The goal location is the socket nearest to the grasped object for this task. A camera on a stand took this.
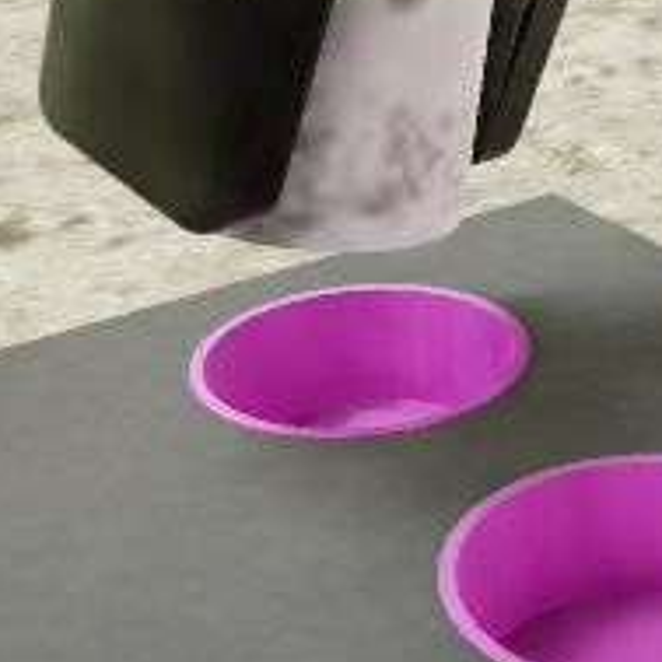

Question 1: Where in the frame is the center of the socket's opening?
[359, 353]
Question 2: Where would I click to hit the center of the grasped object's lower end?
[301, 191]
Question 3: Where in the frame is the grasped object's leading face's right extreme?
[462, 206]
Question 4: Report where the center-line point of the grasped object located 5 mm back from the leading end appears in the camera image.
[305, 135]
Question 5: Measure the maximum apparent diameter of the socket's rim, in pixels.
314
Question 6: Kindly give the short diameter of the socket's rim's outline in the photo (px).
138
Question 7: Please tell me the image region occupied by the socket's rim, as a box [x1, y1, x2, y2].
[202, 289, 515, 429]
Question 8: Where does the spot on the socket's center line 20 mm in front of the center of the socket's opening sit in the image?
[341, 157]
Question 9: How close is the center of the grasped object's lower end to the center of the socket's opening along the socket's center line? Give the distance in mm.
20 mm
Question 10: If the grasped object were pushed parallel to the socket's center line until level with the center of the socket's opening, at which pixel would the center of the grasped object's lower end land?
[323, 393]
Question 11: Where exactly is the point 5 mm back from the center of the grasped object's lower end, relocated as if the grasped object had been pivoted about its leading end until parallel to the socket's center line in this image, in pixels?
[294, 135]
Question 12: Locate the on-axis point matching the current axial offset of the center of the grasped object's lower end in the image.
[341, 158]
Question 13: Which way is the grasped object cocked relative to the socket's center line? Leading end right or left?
Left
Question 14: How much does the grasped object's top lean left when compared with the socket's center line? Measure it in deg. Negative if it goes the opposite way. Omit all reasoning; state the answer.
-11
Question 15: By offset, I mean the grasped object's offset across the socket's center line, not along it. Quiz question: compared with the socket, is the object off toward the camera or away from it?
Toward it
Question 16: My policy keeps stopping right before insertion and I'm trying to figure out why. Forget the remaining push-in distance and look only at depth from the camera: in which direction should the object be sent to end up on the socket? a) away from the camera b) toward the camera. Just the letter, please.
a
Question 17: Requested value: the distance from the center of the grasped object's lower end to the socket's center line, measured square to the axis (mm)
9
